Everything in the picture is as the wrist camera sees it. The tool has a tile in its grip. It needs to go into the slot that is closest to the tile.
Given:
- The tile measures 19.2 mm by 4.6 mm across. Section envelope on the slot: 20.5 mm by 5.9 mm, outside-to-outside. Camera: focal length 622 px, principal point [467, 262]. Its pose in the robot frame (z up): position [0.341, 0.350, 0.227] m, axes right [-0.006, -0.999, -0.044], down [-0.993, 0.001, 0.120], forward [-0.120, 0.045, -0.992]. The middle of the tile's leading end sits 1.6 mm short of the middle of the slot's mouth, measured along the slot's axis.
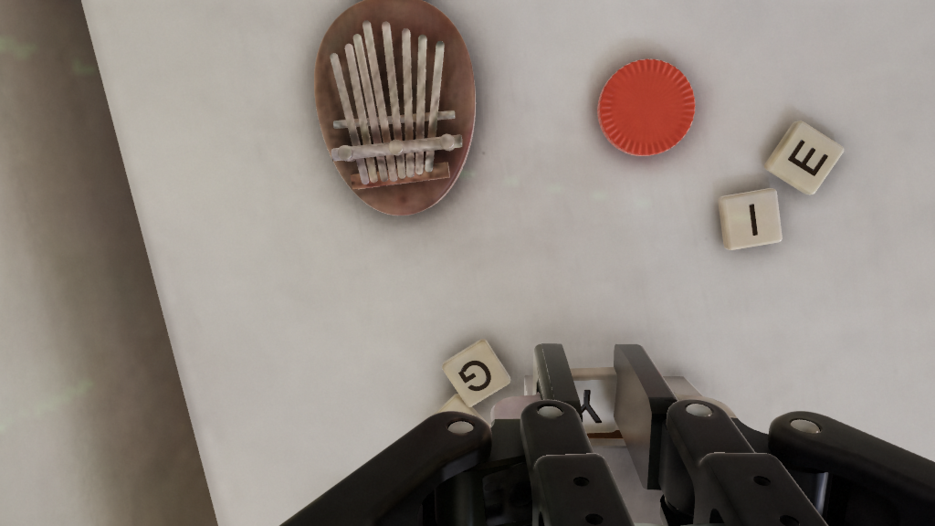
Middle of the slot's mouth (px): [596, 433]
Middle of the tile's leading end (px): [581, 429]
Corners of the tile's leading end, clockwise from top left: [546, 426], [612, 423], [617, 433], [549, 436]
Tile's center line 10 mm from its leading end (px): [583, 400]
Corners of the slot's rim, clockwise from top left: [558, 429], [630, 430], [634, 438], [560, 437]
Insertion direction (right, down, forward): [0.01, 0.99, 0.12]
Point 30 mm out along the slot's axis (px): [598, 330]
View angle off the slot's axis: 68°
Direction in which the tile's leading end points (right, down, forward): [0.01, 0.92, 0.39]
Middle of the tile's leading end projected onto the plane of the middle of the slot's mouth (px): [581, 435]
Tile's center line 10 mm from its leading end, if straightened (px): [582, 395]
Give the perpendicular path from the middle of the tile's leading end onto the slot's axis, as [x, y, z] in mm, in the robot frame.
[0.0, -4.3, -1.2]
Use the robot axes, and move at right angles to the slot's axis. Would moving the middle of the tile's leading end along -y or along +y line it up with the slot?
-y
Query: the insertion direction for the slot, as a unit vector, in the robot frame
[-1.00, 0.00, 0.00]
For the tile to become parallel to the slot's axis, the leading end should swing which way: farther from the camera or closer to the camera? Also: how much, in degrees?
16° closer
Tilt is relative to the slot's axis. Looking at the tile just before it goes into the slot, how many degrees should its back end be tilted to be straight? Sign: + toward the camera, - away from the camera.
-16°
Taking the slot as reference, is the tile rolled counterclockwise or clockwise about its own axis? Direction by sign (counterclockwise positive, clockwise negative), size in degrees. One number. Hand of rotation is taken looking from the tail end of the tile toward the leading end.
5
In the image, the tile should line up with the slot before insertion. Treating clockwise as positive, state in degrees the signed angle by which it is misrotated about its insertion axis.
-5°
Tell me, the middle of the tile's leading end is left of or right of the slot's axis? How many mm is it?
4.0 mm left
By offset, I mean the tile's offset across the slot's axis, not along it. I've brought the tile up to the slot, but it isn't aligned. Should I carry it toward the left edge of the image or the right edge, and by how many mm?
The right edge, 4.0 mm
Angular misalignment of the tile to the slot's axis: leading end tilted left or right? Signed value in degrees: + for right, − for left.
-3
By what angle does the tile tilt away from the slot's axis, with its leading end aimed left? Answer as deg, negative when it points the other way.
3
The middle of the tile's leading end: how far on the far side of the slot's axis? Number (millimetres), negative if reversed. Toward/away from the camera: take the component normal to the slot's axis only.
-1.8
